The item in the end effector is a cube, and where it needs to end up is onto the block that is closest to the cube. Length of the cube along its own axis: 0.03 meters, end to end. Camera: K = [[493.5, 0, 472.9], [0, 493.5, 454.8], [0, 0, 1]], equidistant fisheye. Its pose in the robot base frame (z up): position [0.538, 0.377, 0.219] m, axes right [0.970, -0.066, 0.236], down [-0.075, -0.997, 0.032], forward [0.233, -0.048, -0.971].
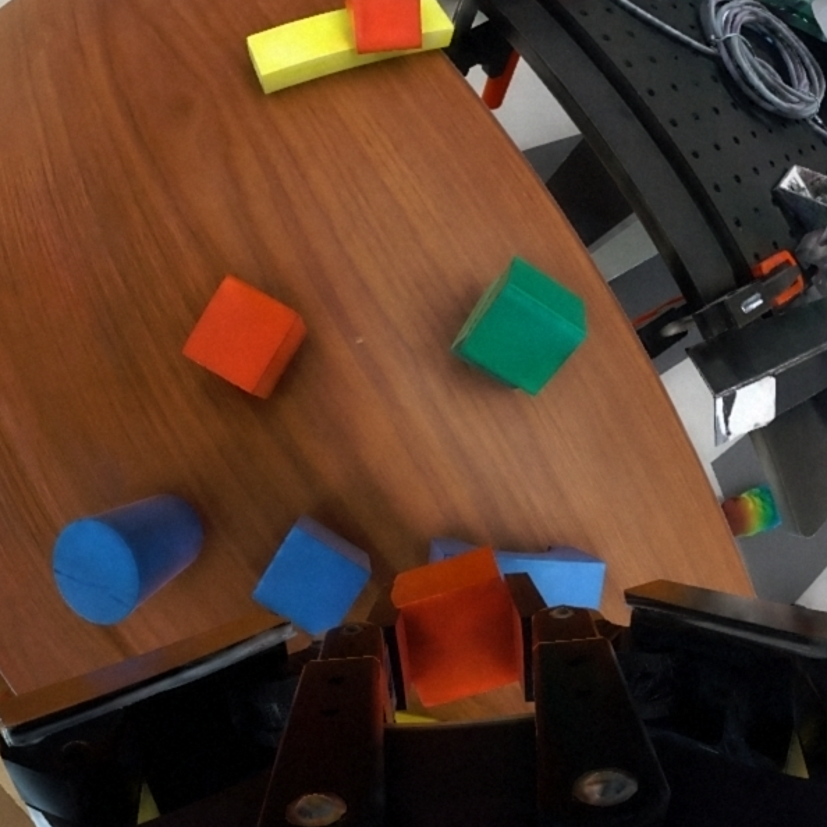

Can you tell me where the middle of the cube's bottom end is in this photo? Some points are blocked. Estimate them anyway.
[458, 603]

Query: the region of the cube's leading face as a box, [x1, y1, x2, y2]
[395, 544, 518, 657]

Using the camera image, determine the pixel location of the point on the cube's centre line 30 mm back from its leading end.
[459, 644]

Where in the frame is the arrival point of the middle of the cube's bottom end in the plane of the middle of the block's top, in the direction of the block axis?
[447, 587]

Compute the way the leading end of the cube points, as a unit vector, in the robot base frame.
[0.19, 0.00, -0.98]

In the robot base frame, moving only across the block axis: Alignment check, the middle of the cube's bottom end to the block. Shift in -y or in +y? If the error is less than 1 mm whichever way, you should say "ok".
-y

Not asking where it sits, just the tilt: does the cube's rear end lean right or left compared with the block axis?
Left

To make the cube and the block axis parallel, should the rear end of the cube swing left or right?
Right

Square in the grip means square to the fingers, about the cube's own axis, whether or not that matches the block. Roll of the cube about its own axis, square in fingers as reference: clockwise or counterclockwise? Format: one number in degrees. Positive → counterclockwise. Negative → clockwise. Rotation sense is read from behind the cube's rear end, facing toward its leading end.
13

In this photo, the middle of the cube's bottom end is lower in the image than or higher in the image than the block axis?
Higher

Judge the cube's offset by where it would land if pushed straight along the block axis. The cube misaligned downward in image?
No

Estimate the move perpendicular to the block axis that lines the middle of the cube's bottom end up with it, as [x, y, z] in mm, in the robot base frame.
[26.6, -8.3, 0.0]

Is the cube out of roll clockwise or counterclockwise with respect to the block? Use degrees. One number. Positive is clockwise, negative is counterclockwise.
-25
